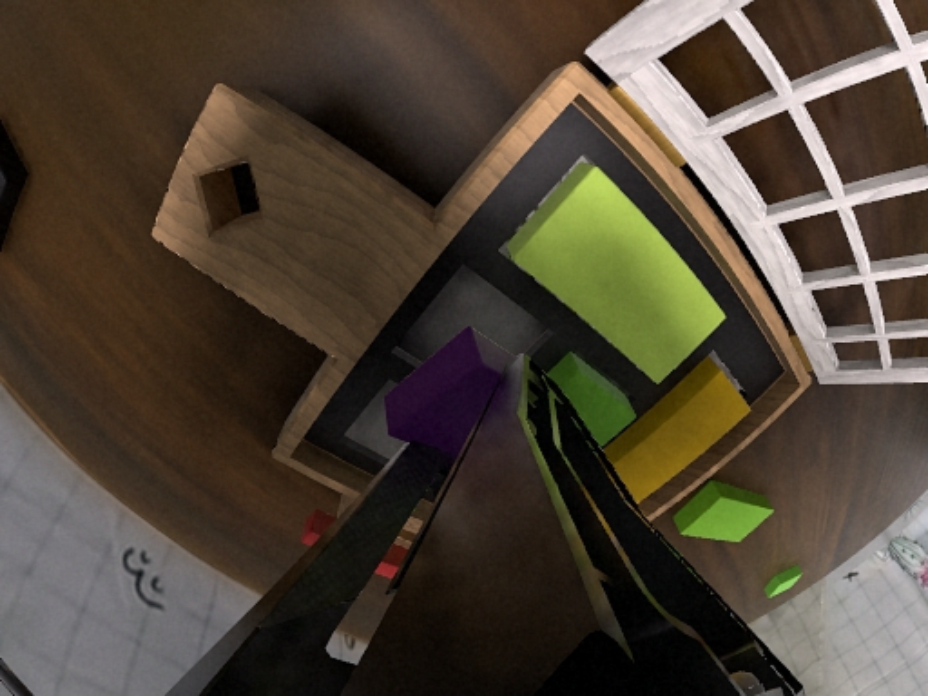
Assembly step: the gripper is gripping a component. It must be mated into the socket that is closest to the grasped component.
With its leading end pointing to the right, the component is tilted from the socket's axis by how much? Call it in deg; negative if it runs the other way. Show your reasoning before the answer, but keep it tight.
Leading end at (464, 384)
10 mm back along its center line: (474, 419)
If it were straight, that would be at (466, 411)
The difference has a component of 7.1 px to the right
At about 4.65 px/mm, that's 7.1 / 4.65 = 1.5 mm
Its rear end leans asin(1.5 / 10) = 9° that way, so its leading end points to the left
=> -9

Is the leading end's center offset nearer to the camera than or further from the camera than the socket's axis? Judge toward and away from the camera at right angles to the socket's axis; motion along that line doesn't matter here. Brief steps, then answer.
Leading end at (464, 384), socket at (472, 342)
Gap along the axis ≈ 12.0 mm
Pushed straight in, it lands at (462, 357)
Its miss has a component of 13.7 px further from the camera
Scale that way ≈ 3.37 px/mm
Offset = 13.7 / 3.37 = 4.1 mm
=> further

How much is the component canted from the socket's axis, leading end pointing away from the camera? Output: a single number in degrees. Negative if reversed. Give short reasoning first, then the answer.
Leading end at (464, 384)
10 mm back along its center line: (474, 419)
If it were straight, that would be at (466, 411)
The difference has a component of 9.6 px further from the camera
At about 3.53 px/mm, that's 9.6 / 3.53 = 2.7 mm
Its rear end leans asin(2.7 / 10) = 16° that way, so its leading end points nearer to the camera
=> -16

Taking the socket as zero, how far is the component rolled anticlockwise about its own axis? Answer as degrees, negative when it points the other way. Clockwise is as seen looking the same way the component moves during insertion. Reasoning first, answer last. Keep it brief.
Across its leading end, its midline runs from (425, 414) to (508, 350)
Matched to the socket, that would run from (430, 416) to (504, 347)
So it's rolled about 7° clockwise
=> -7

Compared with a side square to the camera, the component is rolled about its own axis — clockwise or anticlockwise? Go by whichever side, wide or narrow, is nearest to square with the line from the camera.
anticlockwise
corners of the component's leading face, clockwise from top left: (382, 395), (467, 323), (542, 372), (462, 429)
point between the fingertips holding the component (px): (479, 416)
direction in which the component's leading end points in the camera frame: [-0.21, -0.71, 0.68]
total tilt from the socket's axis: 18 deg
